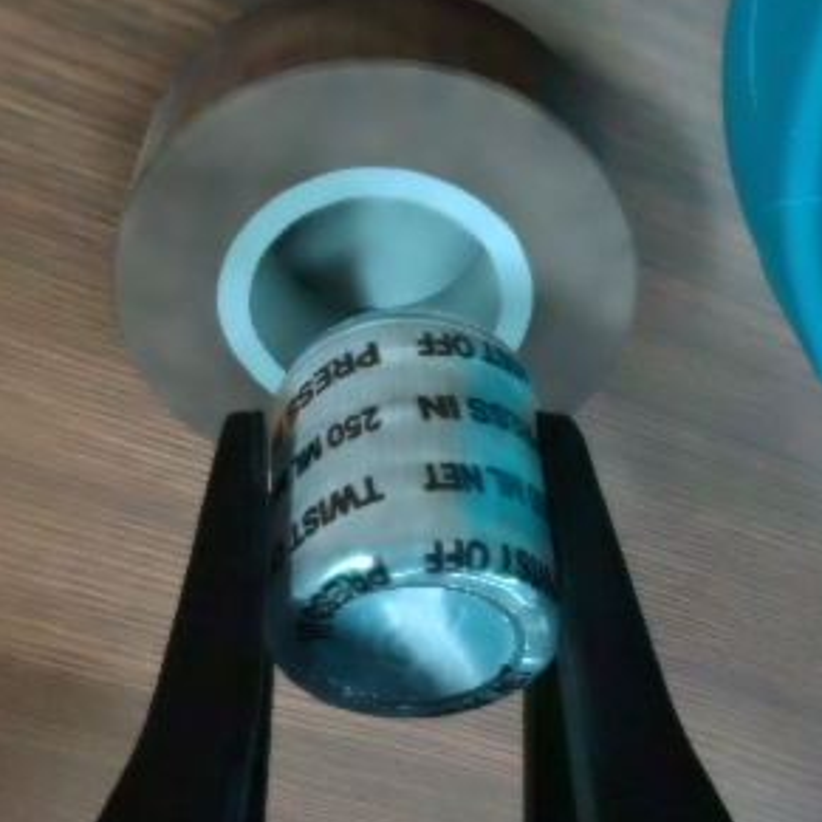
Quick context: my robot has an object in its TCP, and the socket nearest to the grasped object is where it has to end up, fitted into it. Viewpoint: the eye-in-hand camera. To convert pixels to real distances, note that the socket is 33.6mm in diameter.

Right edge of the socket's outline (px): x=502, y=302
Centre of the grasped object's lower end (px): x=404, y=394
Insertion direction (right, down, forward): [-0.02, -0.59, 0.81]
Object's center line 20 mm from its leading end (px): x=409, y=520
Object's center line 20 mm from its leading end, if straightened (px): x=409, y=510
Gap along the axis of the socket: 13.1 mm
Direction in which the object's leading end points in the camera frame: [-0.02, -0.65, 0.76]

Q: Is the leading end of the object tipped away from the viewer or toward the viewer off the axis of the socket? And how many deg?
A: 5° toward

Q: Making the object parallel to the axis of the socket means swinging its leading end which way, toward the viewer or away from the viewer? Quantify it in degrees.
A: 5° away

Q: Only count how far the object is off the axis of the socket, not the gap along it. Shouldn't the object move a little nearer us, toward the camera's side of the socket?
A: Yes

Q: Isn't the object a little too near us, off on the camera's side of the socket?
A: No
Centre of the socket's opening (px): x=375, y=305
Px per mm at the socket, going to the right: 7.5
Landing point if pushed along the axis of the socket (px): x=402, y=331
